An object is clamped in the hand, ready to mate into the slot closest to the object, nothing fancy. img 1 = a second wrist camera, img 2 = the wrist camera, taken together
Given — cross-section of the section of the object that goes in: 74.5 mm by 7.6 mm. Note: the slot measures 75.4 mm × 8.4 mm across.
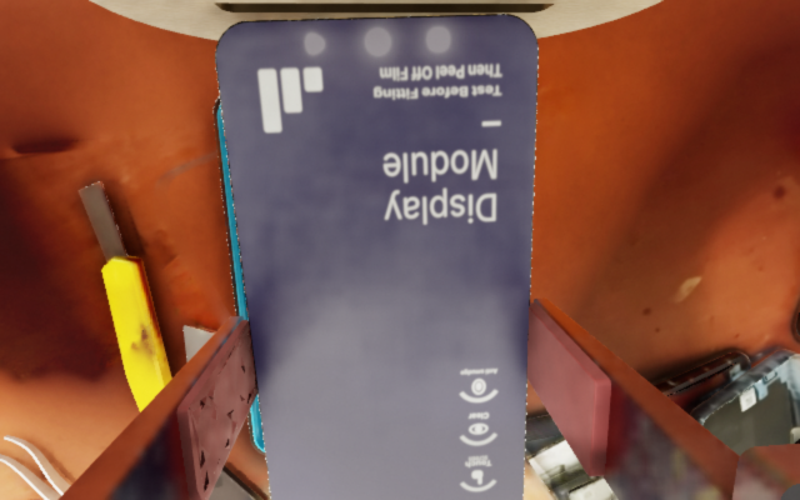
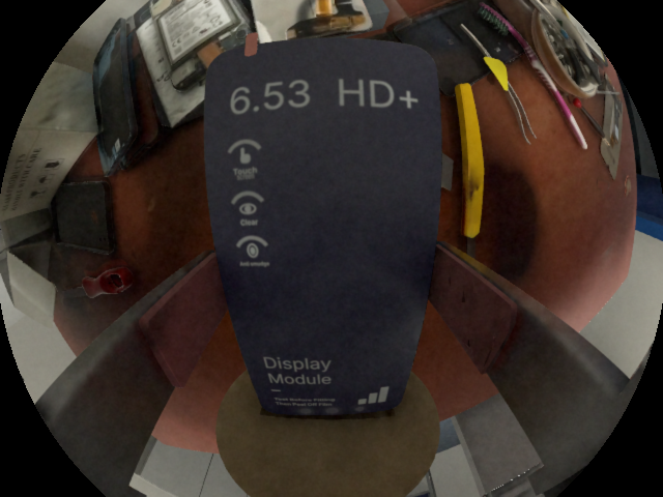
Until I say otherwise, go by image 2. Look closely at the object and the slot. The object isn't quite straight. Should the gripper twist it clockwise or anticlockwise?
clockwise

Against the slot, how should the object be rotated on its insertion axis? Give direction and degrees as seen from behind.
Clockwise 2°

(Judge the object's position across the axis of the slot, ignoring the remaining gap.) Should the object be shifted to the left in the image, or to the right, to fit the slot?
It should be shifted to the left.

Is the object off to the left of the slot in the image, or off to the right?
It's off to the right.

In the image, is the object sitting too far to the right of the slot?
Yes
